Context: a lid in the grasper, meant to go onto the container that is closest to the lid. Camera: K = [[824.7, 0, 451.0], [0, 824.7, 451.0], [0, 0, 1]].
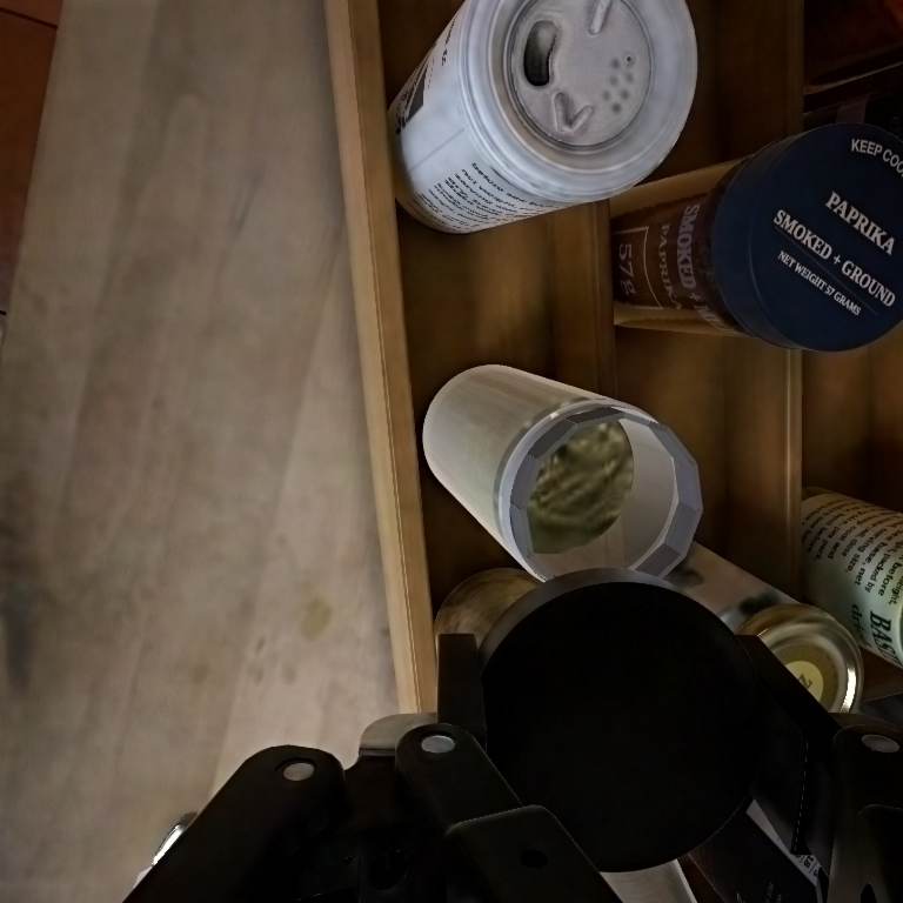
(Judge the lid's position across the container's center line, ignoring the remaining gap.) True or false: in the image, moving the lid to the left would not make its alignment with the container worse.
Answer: False
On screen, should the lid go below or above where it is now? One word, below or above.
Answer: above
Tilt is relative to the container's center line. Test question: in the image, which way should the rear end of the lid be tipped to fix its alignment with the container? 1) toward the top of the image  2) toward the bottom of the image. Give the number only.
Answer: 2
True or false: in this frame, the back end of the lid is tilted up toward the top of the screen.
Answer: True
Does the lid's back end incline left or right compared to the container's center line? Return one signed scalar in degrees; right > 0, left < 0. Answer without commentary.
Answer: -10.8
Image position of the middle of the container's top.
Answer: (613, 509)
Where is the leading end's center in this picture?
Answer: (603, 703)
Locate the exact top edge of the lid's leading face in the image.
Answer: (604, 566)
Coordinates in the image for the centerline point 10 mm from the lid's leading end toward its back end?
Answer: (616, 724)
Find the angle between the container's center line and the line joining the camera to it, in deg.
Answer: 28.6°
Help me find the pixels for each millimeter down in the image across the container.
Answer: 4.3
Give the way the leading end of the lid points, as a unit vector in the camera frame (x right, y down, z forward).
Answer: [-0.04, -0.07, 1.00]
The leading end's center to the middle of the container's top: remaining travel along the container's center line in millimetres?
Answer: 38 mm
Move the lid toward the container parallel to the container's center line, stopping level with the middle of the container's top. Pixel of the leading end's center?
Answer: (536, 623)
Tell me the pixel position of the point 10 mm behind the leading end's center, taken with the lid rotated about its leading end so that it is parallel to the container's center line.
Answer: (626, 731)
